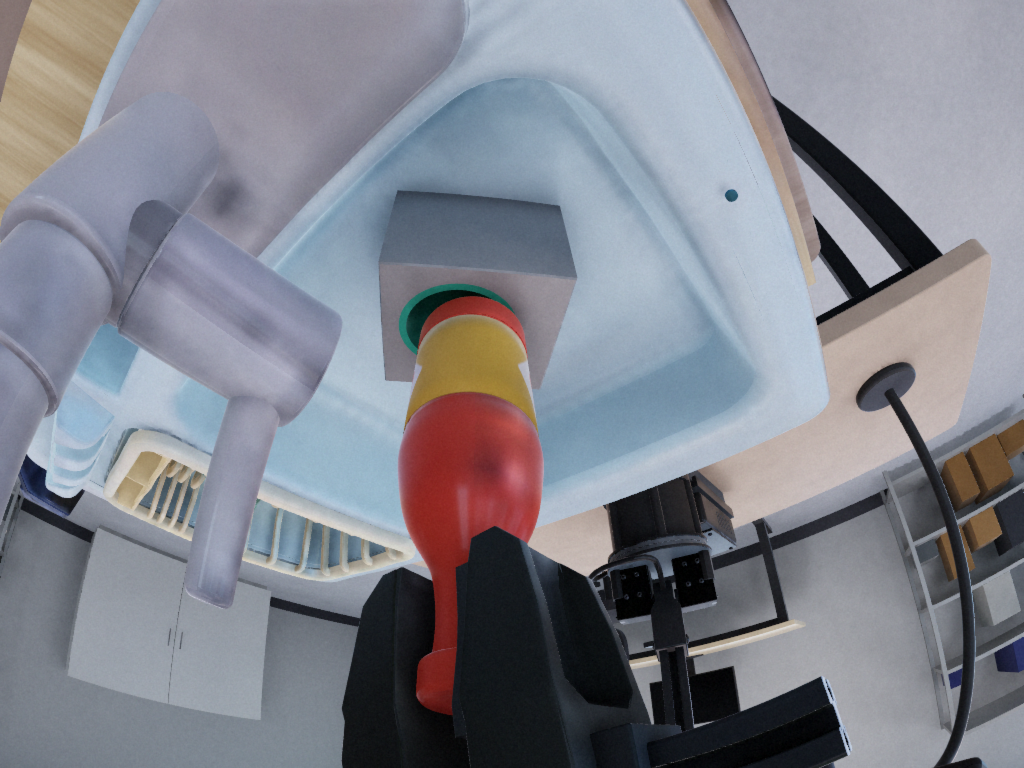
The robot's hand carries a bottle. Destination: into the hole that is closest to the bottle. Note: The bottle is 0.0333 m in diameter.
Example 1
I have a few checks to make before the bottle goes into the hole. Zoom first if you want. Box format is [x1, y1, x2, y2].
[290, 300, 700, 710]
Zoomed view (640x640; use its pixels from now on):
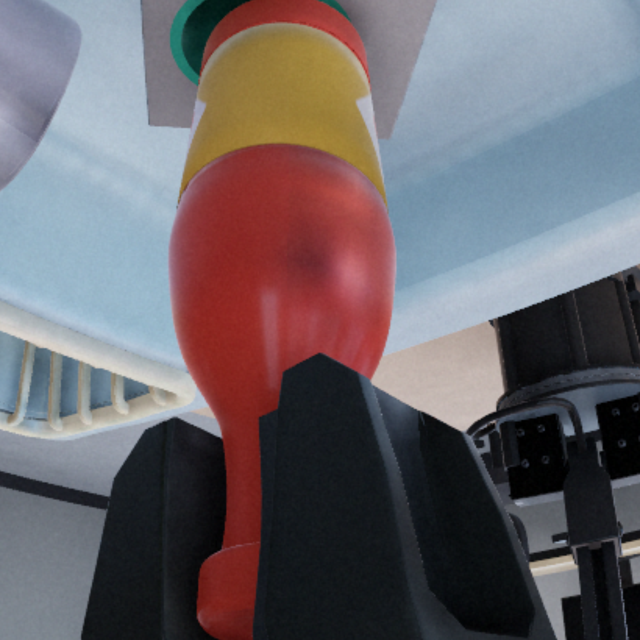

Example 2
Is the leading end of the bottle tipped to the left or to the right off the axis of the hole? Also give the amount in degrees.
1 degree right

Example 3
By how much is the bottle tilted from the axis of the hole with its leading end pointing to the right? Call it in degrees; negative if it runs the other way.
1

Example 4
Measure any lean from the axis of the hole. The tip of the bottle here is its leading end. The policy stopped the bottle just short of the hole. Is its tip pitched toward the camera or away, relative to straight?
Its tip is pitched away from the camera.

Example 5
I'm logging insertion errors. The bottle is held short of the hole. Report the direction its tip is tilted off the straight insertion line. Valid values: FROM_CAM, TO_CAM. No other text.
FROM_CAM
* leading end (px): [284, 64]
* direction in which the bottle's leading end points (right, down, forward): [-0.06, -0.60, 0.80]
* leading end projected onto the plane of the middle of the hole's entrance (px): [284, 44]
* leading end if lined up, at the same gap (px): [261, 64]
